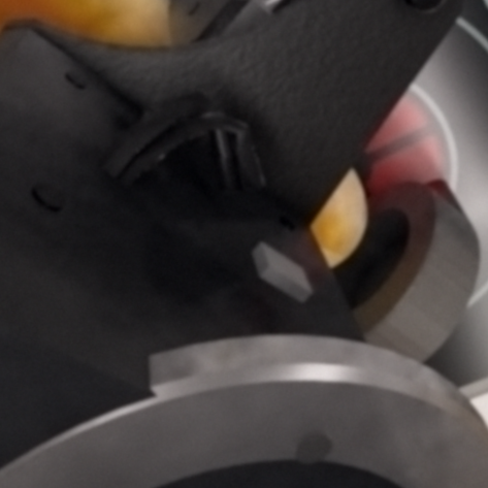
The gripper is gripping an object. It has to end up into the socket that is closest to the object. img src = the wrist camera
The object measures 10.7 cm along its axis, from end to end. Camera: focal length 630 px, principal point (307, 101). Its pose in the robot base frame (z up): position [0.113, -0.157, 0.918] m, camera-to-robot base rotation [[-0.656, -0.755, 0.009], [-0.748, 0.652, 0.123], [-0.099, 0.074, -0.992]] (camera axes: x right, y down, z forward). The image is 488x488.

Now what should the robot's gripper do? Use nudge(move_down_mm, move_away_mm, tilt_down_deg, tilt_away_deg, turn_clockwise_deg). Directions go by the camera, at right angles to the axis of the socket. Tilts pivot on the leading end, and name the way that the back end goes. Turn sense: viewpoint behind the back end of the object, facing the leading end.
nudge(0.4, 0.2, 0, 1, 0)
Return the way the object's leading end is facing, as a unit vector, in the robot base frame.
[-0.94, -0.12, -0.31]
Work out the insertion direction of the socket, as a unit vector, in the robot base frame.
[-0.95, -0.12, -0.30]
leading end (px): (348, 243)
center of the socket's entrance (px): (365, 258)
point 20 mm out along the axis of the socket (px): (304, 211)
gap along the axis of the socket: 6.1 mm
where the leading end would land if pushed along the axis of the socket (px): (366, 257)
